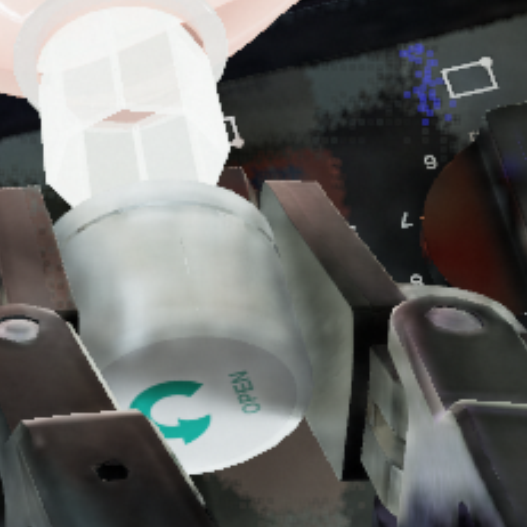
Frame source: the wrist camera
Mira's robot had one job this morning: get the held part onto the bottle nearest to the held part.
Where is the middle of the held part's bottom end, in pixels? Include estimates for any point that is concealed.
[154, 260]
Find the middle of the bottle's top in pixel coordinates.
[135, 166]
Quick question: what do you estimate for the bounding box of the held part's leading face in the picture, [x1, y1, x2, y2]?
[36, 175, 273, 335]
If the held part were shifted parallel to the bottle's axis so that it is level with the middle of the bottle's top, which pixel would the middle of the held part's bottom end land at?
[138, 165]
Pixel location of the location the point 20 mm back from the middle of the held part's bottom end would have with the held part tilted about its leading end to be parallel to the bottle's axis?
[176, 392]
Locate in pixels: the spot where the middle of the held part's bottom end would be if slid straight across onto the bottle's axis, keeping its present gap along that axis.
[151, 261]
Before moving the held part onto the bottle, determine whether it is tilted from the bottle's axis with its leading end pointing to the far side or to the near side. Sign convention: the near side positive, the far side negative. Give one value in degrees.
-4
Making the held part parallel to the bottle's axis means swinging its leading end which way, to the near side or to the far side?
near side
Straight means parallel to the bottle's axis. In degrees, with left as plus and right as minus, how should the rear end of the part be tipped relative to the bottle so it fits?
+3°
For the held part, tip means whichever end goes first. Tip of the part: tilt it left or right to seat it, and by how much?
Right by 3°
